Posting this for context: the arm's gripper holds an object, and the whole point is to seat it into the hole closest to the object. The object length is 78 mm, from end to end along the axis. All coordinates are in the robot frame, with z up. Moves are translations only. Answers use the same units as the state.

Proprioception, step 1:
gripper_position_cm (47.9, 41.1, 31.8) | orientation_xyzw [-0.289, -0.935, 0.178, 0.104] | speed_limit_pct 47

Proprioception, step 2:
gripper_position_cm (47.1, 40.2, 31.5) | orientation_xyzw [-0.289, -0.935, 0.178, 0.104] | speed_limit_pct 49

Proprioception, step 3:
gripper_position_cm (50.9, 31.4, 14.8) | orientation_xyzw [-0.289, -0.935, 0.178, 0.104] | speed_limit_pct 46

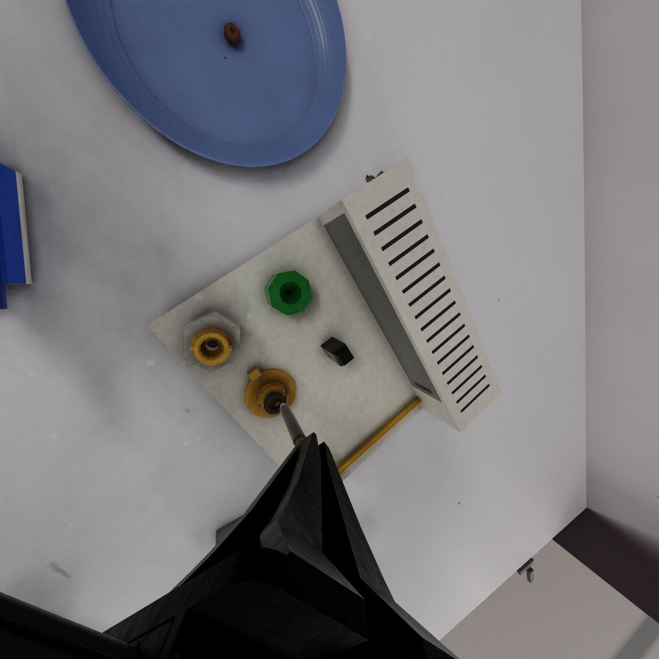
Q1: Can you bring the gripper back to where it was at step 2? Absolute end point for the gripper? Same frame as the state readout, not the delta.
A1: (47.1, 40.2, 31.5)
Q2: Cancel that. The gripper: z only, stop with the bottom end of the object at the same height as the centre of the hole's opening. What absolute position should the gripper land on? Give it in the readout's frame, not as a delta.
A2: (50.9, 31.4, 13.9)
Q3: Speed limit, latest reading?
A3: 46%
